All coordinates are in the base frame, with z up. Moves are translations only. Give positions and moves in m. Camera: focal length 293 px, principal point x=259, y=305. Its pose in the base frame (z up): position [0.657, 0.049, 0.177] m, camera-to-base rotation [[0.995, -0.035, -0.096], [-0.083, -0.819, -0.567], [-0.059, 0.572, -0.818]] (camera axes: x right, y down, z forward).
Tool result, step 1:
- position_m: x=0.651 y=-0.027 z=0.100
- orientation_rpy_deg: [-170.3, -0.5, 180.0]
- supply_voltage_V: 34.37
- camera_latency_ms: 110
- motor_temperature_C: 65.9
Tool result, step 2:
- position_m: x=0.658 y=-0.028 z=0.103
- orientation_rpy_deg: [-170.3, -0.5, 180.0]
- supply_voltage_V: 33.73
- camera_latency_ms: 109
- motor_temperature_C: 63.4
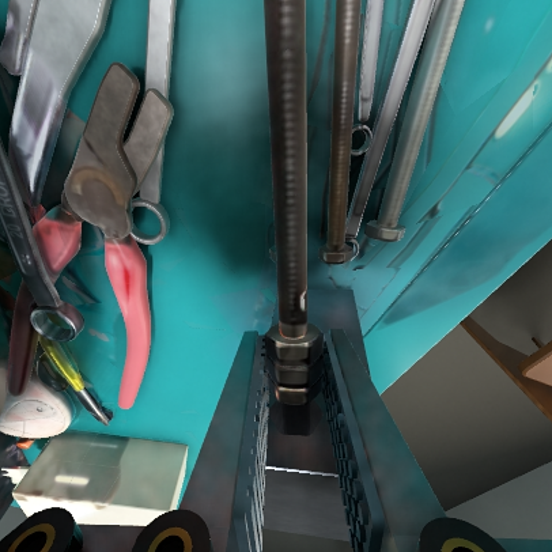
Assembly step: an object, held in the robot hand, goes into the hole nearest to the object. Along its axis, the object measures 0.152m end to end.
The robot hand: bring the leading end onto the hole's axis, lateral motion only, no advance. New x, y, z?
x=0.658 y=-0.028 z=0.103

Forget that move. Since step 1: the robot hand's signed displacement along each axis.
x=0.007 y=-0.001 z=0.003
